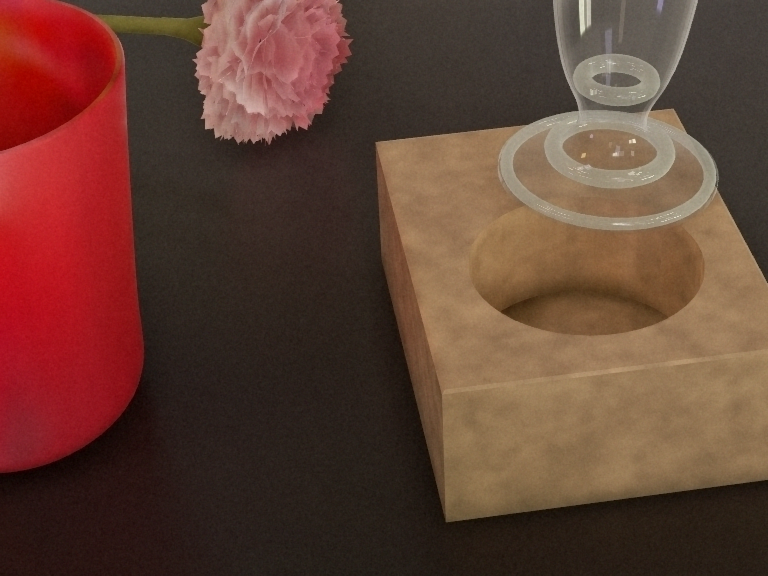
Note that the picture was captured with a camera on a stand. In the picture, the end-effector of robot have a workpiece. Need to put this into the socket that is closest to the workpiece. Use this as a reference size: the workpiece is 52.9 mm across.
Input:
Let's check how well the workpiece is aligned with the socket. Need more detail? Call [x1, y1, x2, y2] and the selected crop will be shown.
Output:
[298, 0, 768, 470]
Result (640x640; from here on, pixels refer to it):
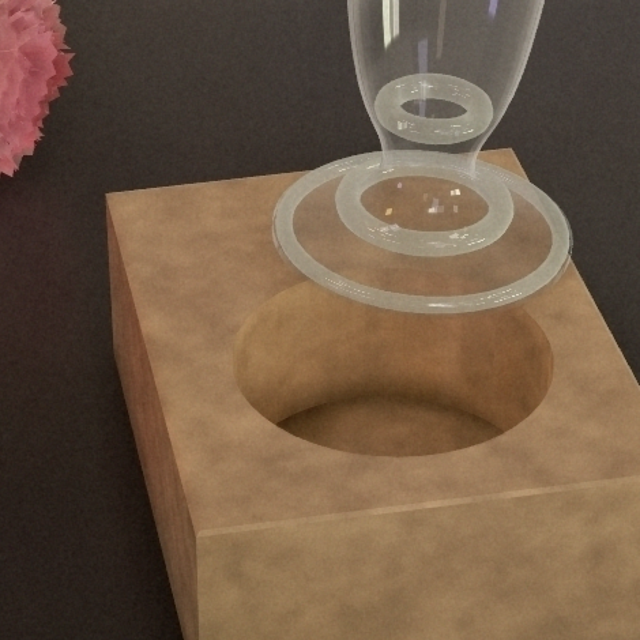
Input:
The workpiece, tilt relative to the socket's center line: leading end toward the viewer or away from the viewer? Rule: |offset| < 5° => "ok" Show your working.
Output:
If it were straight, the workpiece would be seen about 57° from end-on
It's seen about 58° from end-on
Its upper end leans 58 - 57 = 1° away from the viewer, so its leading end points toward the viewer
So: ok
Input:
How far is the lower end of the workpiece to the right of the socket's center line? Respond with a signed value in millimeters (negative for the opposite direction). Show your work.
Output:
Leading end at [421, 236], socket at [391, 357]
Gap along the axis ≈ 1.8 mm
Pushed straight in, it lands at [420, 244]
Its miss has a component of 25.1 px to the right
Scale that way ≈ 5.83 px/mm
Offset = 25.1 / 5.83 = 4.3 mm
So: +4.3
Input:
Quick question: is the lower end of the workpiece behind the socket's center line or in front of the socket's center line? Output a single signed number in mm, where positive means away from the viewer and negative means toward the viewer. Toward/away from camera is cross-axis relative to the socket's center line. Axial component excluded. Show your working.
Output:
Leading end at [421, 236], socket at [391, 357]
Gap along the axis ≈ 1.8 mm
Pushed straight in, it lands at [420, 244]
Its miss has a component of 113.9 px away from the viewer
Scale that way ≈ 3.29 px/mm
Offset = 113.9 / 3.29 = 34.6 mm
So: +34.6
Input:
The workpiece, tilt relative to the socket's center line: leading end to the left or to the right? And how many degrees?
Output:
left, 3°
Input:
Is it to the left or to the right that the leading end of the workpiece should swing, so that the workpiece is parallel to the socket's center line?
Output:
right
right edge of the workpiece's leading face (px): [571, 247]
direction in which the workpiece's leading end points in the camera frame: [-0.01, 0.81, 0.59]
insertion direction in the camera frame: [0.04, 0.80, 0.60]
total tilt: 3°
